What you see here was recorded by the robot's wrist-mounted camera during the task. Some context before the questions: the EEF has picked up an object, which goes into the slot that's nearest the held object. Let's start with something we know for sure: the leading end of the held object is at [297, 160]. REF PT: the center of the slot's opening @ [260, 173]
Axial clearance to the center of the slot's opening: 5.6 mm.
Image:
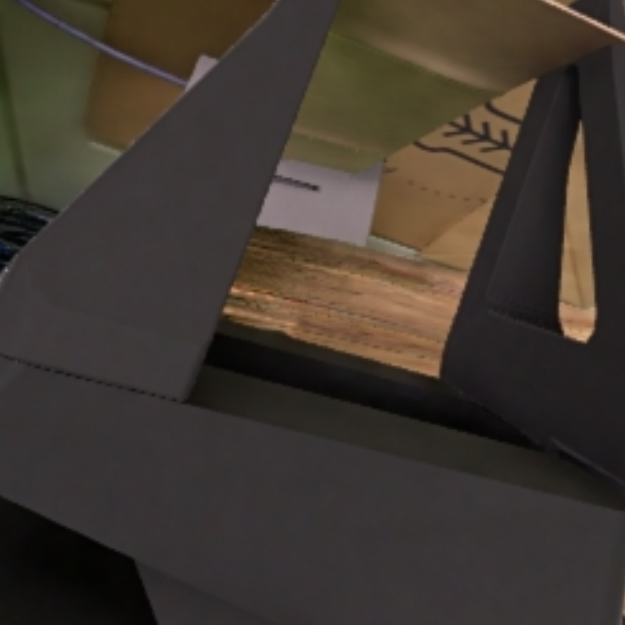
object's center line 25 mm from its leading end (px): [312, 146]
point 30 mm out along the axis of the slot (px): [274, 173]
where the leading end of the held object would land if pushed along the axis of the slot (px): [294, 160]
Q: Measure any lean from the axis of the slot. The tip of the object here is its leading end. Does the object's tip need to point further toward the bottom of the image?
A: No
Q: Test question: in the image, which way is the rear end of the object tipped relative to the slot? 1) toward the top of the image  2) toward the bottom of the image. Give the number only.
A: 1
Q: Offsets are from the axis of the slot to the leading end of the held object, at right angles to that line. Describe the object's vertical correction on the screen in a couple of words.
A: Move it down
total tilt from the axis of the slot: 9°
